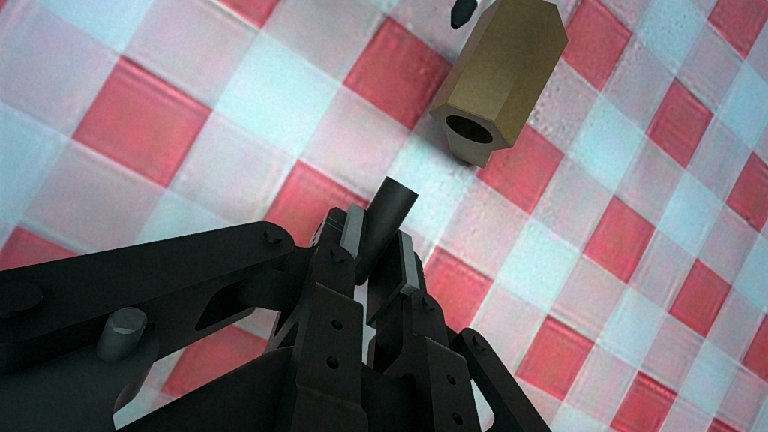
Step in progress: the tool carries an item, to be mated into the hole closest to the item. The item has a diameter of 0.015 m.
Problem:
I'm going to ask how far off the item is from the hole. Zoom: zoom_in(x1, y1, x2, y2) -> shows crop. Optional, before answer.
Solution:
zoom_in(260, 0, 540, 280)
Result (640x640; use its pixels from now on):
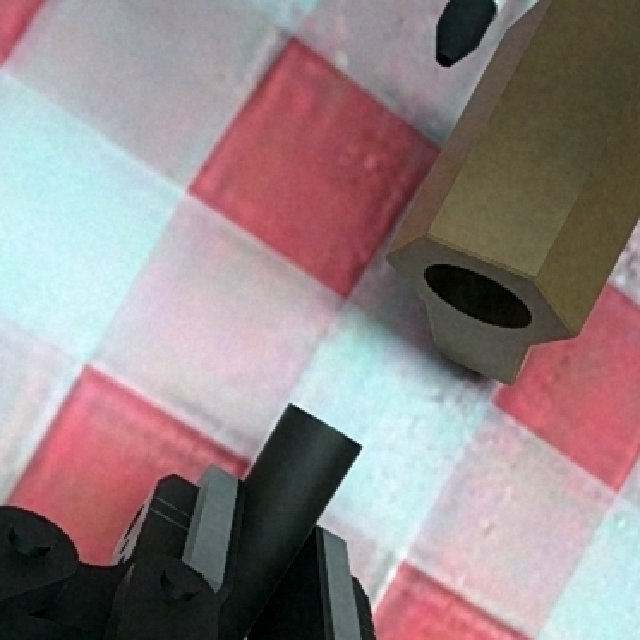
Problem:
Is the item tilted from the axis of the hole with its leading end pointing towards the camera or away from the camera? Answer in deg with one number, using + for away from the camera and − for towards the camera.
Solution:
-6
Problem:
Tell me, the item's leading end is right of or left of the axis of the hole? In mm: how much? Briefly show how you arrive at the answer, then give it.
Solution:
Leading end at (326, 424), hole at (476, 297)
Gap along the axis ≈ 32.0 mm
Pushed straight in, it lands at (413, 262)
Its miss has a component of 72.6 px left
Scale that way ≈ 5.77 px/mm
Offset = 72.6 / 5.77 = 12.6 mm
Answer: 12.6 mm left
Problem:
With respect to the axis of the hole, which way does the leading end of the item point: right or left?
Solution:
right
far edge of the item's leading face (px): (327, 426)
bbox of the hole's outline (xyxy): [423, 264, 532, 328]
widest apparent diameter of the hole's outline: 118 px
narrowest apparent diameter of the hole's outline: 43 px
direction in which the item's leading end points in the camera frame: [0.51, -0.86, -0.07]
